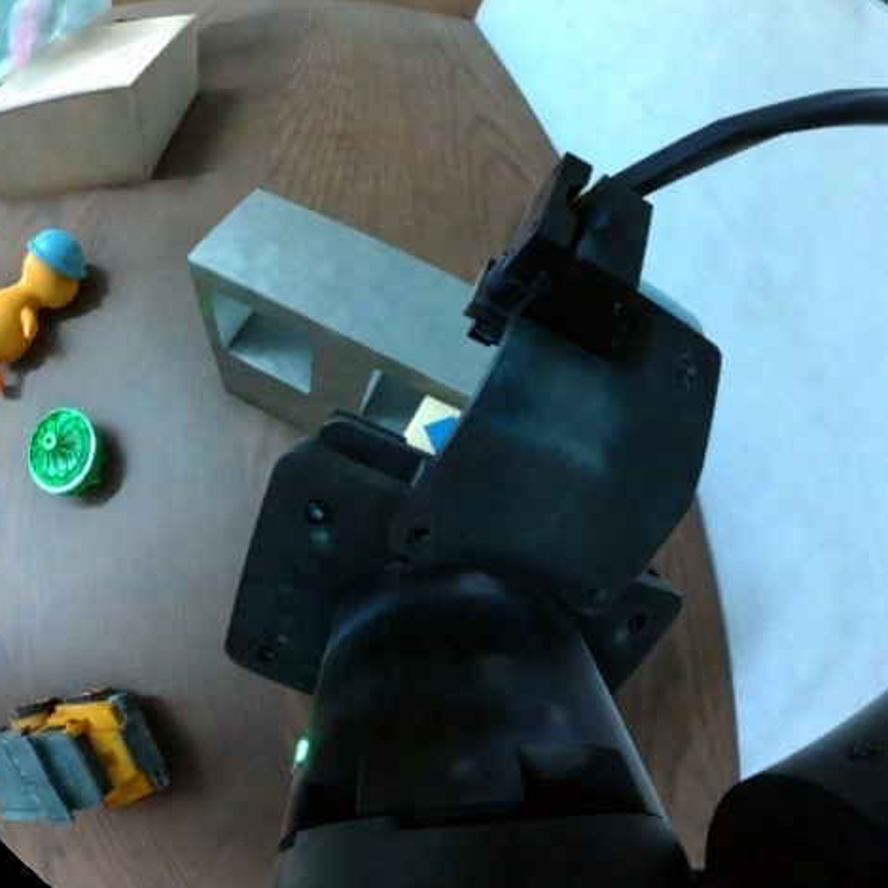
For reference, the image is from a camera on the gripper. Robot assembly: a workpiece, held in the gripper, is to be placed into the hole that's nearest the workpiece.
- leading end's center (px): x=466, y=441
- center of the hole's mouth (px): x=418, y=421
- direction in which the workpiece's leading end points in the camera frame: [0.32, -0.83, 0.46]
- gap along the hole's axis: 1 mm
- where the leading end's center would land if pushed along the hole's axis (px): x=466, y=439
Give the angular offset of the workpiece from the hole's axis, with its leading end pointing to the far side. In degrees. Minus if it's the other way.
-2
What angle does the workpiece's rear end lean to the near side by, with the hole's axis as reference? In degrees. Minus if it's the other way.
-2
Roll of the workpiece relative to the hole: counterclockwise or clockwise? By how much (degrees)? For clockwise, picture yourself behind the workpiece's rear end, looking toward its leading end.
counterclockwise, 1°
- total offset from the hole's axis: 22 mm
